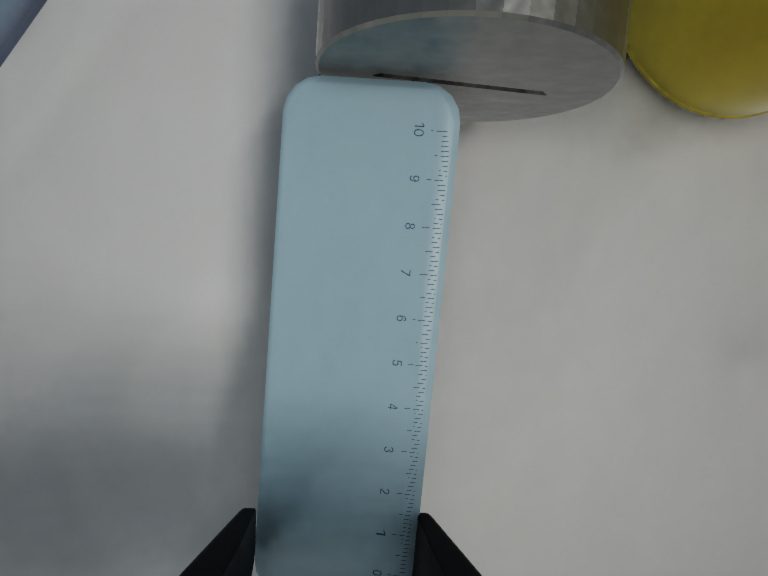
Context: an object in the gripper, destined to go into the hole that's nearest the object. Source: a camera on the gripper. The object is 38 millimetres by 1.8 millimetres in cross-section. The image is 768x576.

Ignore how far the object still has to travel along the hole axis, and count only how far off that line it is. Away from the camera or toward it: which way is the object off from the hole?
toward

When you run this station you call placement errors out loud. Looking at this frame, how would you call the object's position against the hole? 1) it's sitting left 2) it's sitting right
1
